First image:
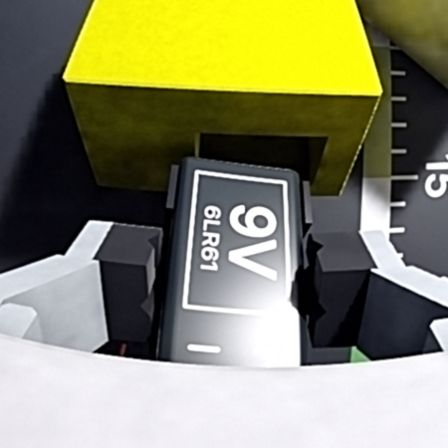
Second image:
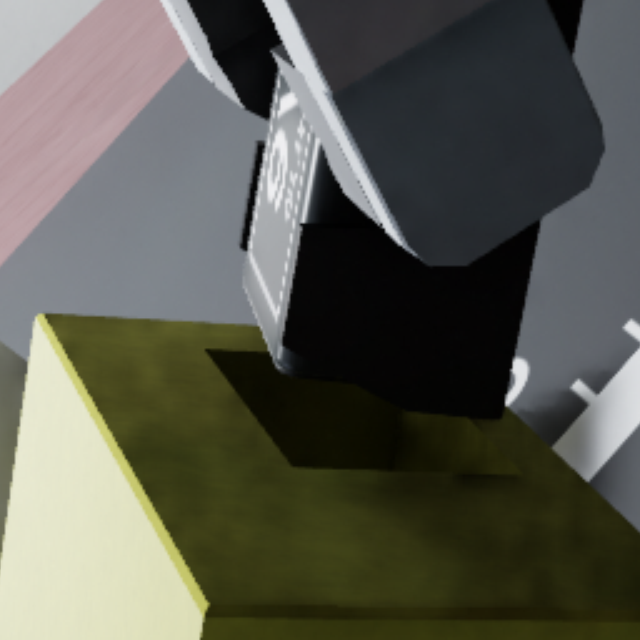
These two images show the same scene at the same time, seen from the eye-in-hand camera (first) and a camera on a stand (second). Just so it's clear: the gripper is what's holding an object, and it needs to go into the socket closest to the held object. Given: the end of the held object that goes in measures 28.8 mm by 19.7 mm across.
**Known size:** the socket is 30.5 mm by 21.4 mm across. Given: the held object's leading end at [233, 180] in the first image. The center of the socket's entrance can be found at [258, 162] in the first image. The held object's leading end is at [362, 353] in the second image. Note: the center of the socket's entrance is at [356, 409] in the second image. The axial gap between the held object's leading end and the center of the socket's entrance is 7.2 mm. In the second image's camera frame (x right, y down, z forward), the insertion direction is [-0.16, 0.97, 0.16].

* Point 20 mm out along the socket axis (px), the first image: [259, 236]
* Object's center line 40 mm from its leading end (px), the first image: [227, 355]
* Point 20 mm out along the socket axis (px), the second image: [391, 198]
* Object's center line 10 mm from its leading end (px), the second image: [382, 245]
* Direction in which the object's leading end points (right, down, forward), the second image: [-0.18, 0.97, 0.18]
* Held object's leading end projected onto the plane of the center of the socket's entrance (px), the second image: [349, 431]
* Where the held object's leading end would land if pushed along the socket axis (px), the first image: [234, 155]

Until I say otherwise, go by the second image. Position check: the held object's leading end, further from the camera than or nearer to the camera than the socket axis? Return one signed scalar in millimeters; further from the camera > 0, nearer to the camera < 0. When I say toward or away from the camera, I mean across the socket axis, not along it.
-6.5

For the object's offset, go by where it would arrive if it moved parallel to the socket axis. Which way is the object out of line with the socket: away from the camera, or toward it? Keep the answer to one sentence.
It is out of line toward the camera.

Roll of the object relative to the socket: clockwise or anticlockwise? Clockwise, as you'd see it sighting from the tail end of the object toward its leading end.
Clockwise

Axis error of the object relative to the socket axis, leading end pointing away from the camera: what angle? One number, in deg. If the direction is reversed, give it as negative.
1
